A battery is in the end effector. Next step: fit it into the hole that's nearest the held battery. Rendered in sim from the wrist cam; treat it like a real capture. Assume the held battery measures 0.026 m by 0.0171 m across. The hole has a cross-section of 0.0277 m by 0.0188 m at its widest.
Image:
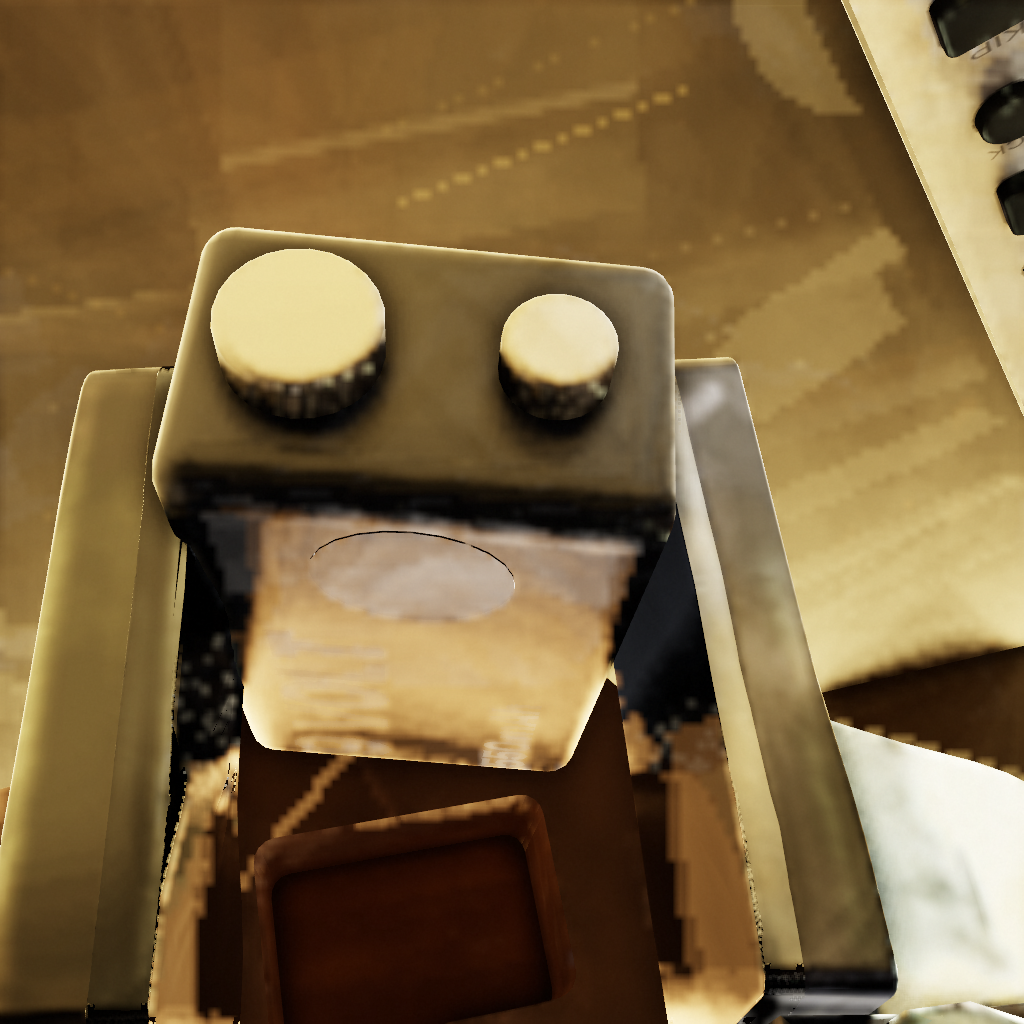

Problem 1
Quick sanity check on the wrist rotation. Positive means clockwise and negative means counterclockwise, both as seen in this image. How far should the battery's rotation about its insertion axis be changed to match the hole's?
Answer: -14.6°
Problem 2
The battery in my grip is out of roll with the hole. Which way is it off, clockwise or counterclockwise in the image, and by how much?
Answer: Clockwise, by 14.6°.
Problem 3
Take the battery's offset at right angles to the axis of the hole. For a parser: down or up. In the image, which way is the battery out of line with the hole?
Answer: up
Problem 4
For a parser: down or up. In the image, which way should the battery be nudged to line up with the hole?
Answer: down
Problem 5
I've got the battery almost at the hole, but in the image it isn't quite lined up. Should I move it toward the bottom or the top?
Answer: bottom
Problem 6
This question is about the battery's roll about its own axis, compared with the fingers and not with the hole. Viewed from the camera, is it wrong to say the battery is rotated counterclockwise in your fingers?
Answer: Yes
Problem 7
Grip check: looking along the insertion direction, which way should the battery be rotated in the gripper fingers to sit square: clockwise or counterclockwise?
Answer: Counterclockwise
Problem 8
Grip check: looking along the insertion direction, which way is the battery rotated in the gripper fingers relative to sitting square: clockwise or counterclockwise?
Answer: Clockwise
